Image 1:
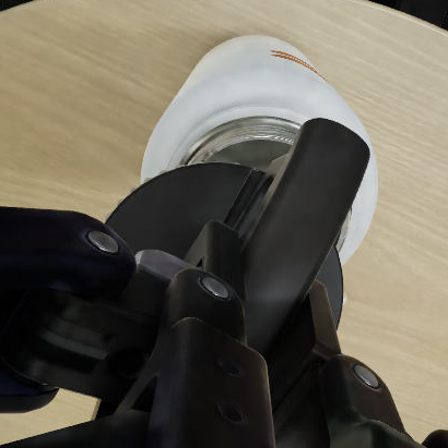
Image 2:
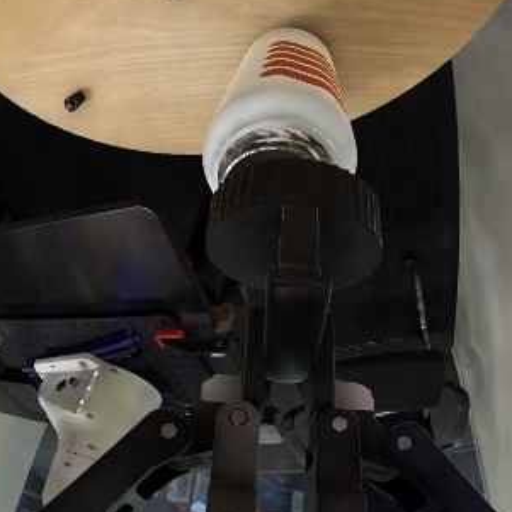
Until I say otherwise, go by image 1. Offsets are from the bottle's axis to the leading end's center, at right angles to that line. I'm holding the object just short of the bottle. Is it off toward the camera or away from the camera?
It's off away from the camera.
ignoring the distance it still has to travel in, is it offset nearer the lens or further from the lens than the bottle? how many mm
further from the lens, 8.2 mm
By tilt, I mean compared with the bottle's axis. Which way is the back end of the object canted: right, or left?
It's canted right.
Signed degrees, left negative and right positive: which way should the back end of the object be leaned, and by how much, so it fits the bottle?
-8.4°
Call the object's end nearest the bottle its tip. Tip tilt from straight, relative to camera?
15.5° away from the camera.
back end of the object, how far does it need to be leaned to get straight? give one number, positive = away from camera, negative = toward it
+15.5°
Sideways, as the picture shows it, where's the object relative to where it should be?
Too far left
